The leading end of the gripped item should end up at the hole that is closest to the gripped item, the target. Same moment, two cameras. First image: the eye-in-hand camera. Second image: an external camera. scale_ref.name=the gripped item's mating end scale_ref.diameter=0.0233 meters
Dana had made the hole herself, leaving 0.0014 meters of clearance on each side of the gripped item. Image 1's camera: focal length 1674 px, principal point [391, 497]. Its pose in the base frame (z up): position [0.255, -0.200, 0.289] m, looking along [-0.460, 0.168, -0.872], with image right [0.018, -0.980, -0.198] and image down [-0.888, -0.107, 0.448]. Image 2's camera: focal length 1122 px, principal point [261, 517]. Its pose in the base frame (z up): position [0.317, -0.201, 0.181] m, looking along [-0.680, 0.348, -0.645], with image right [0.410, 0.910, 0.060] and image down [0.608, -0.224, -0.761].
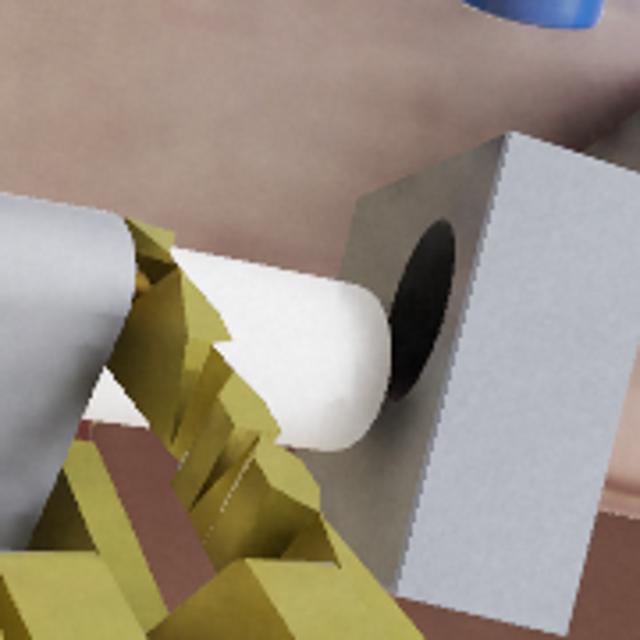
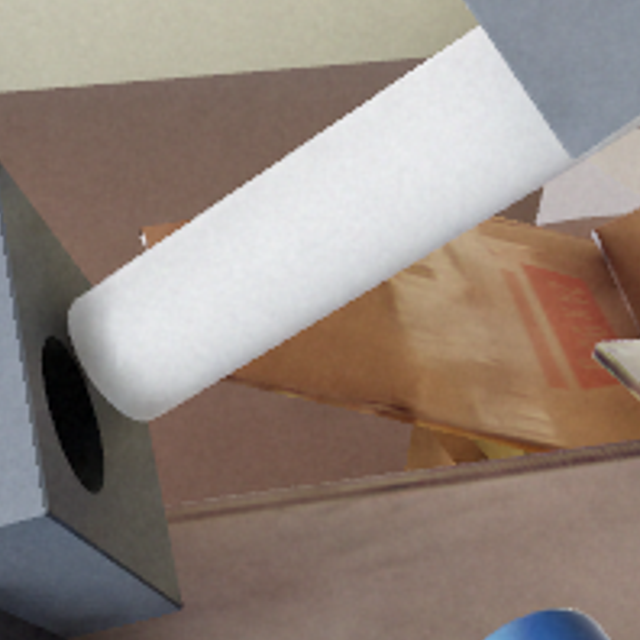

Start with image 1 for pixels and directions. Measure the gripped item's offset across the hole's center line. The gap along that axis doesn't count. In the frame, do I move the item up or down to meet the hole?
up
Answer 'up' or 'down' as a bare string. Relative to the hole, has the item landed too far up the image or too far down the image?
down
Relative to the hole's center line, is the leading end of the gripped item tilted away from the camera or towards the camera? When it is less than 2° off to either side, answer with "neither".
away
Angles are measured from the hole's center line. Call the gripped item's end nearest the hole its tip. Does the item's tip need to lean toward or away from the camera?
It needs to lean toward the camera.
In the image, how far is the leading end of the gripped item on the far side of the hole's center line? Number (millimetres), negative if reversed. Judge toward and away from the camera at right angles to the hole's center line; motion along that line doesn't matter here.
3.8
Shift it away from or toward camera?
Toward
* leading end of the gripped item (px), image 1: [345, 368]
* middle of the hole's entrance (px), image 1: [416, 310]
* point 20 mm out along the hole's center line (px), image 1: [280, 270]
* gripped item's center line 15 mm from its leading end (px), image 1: [254, 353]
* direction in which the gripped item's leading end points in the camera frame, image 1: [0.80, 0.09, 0.59]
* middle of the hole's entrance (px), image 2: [74, 415]
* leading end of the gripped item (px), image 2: [113, 361]
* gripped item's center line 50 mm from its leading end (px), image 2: [367, 199]
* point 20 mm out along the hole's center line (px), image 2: [192, 382]
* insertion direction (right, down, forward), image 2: [-0.96, 0.25, 0.13]
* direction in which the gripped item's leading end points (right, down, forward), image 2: [-0.81, 0.43, 0.39]
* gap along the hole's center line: 6.5 mm
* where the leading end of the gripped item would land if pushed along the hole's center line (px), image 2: [76, 371]
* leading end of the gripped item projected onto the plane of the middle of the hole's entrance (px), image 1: [388, 381]
